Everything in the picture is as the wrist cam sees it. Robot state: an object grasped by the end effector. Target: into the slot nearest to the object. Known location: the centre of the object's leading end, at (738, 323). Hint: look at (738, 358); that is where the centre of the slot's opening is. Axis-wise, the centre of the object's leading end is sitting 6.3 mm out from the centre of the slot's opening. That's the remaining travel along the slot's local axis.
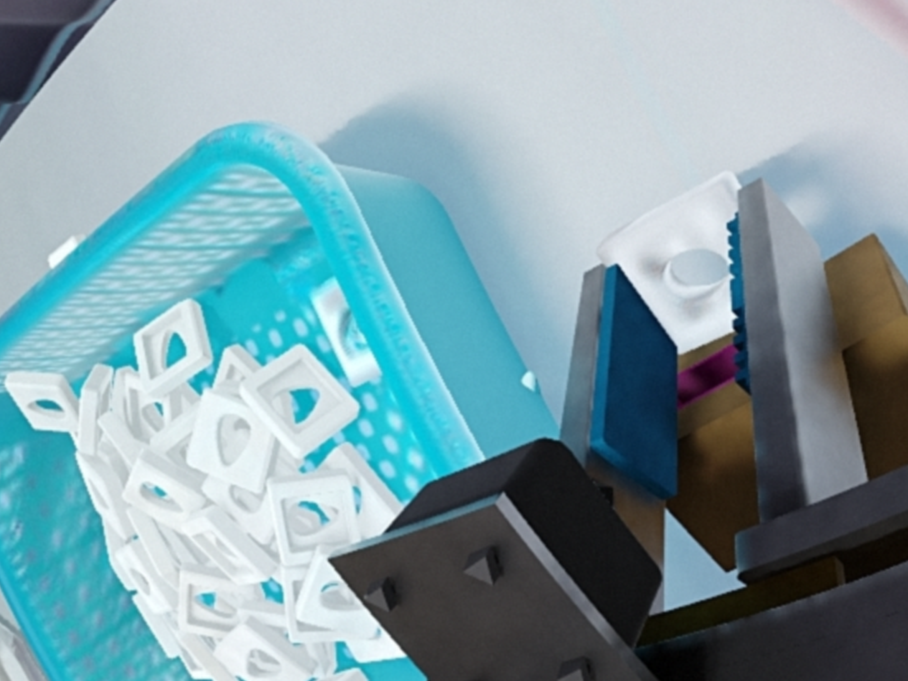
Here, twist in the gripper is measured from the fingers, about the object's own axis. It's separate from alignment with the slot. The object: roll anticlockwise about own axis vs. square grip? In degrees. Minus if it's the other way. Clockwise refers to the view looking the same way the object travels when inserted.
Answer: -5
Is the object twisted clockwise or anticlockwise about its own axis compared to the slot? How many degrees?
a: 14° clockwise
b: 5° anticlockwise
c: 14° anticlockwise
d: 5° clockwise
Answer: a
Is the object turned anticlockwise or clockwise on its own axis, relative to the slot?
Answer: Clockwise
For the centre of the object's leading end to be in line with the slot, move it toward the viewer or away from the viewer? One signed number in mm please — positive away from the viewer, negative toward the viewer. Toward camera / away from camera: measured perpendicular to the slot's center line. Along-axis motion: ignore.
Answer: -0.5
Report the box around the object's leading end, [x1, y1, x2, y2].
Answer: [676, 287, 801, 357]
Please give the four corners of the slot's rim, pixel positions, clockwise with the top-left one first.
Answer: (665, 383), (812, 300), (818, 329), (662, 415)
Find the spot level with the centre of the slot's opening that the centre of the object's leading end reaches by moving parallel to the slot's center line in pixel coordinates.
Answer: (754, 345)
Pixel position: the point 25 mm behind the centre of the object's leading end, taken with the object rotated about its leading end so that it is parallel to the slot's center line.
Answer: (670, 231)
